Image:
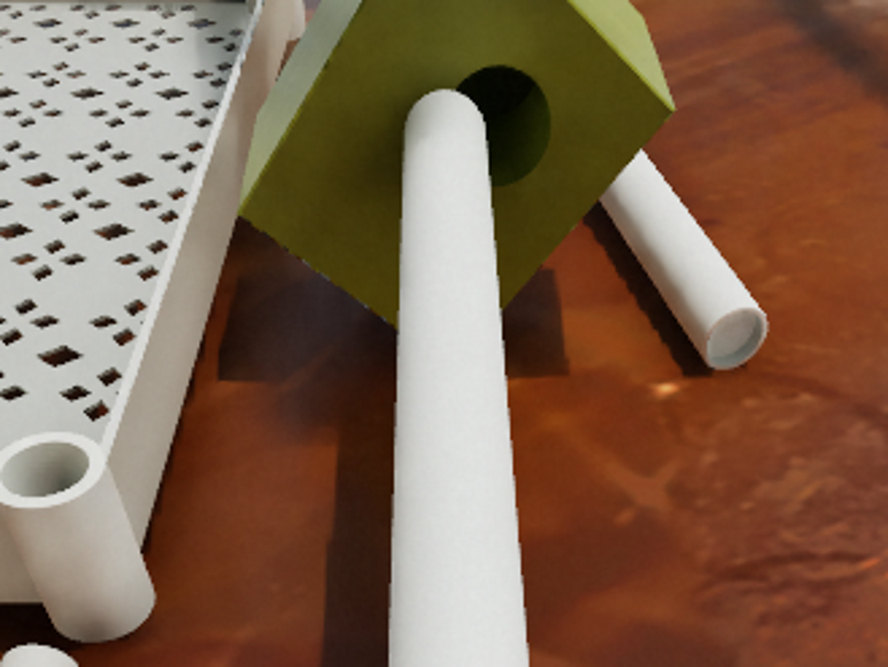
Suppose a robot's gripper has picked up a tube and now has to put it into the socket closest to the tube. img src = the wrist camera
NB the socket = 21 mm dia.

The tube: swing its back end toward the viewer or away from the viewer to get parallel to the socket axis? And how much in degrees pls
0.7 deg away
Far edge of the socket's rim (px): [500, 186]
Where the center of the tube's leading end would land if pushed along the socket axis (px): [444, 131]
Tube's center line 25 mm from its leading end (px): [446, 197]

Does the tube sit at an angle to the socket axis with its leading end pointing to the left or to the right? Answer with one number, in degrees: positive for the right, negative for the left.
0.3
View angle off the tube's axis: 21.4 deg
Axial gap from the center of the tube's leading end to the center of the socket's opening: 2 mm
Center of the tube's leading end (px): [445, 136]
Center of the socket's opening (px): [496, 129]
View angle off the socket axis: 22.0 deg

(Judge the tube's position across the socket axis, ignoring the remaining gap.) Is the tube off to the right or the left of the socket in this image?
The left

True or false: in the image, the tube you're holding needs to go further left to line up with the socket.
False
